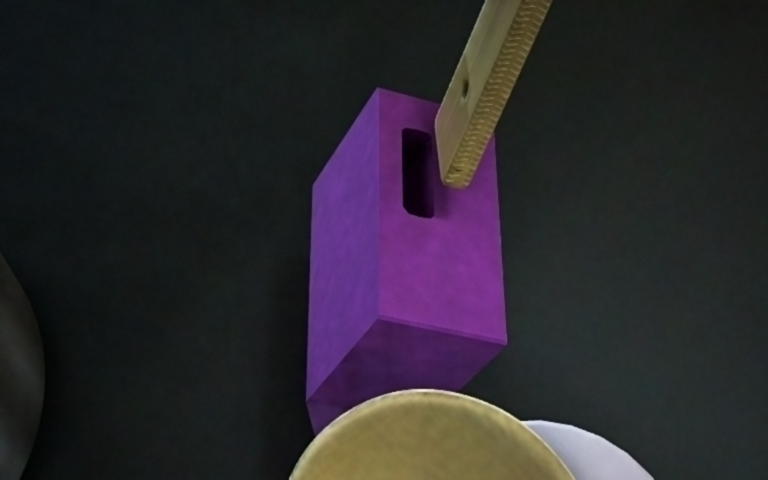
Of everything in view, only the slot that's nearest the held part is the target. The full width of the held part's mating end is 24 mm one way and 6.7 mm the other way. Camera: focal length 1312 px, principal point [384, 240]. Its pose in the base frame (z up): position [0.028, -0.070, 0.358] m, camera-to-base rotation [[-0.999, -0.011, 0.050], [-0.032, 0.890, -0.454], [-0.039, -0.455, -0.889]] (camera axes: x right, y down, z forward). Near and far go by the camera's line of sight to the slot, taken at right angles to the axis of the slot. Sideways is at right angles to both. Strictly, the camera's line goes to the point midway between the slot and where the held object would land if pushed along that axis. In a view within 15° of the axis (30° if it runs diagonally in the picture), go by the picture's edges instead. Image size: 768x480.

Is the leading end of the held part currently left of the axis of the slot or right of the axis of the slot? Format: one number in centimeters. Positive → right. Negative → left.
0.37
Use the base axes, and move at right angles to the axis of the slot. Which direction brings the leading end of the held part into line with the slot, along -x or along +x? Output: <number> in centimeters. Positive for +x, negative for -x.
0.36
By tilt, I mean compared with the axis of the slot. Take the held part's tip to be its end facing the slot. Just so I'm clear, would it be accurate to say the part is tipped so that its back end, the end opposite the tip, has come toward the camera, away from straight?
No
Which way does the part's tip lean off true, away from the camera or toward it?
Toward
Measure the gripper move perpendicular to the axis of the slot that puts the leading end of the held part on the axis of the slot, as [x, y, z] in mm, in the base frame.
[3.6, -0.6, 1.6]
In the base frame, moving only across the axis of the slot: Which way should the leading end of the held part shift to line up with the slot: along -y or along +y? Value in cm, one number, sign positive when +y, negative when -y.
-0.06
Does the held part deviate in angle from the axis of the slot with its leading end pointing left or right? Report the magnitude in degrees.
right, 10°
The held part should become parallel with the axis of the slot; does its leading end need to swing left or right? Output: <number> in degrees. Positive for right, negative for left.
-10
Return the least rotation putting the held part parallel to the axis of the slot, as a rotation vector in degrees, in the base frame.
[-10, -5, -5]
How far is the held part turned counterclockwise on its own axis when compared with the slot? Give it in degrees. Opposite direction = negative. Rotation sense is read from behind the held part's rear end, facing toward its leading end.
-1
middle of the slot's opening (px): [417, 172]
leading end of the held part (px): [448, 158]
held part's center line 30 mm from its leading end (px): [494, 60]
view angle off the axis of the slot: 42°
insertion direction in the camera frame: [-0.39, 0.50, 0.77]
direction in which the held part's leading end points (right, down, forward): [-0.30, 0.67, 0.68]
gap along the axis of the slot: 0.85 cm
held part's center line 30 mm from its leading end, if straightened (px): [508, 82]
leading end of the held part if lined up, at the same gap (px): [433, 152]
